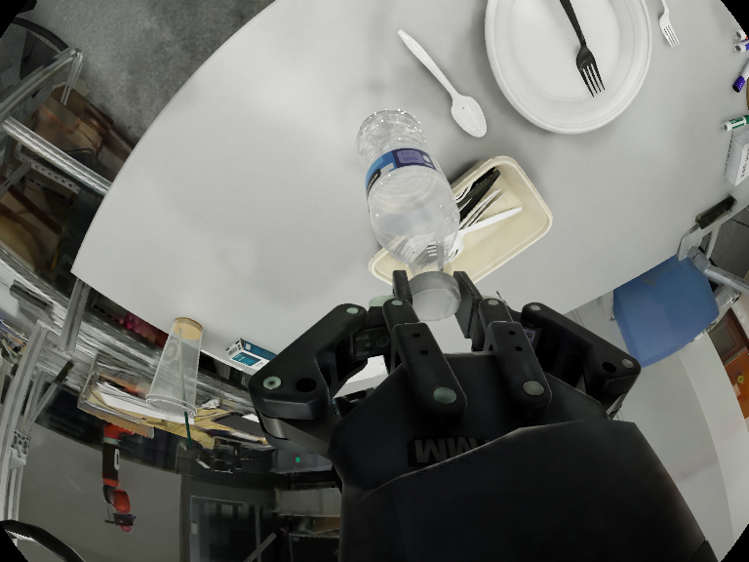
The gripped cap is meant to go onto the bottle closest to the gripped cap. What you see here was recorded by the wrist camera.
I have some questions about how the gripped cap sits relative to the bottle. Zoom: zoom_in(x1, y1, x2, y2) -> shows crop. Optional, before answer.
zoom_in(390, 220, 490, 320)
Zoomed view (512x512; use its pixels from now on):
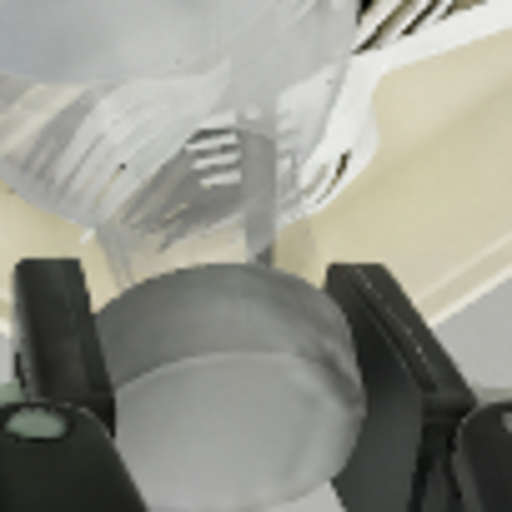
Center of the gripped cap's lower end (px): [210, 352]
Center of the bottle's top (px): [214, 261]
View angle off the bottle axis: 50°
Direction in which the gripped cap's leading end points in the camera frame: [0.00, -0.76, 0.65]
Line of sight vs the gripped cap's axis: 52°
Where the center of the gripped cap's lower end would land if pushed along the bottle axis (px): [181, 251]

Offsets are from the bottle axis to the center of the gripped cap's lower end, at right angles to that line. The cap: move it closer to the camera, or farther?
Farther

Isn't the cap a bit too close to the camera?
Yes

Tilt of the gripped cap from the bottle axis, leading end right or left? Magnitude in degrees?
5° right

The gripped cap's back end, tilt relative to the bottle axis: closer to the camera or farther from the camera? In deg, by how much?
2° closer
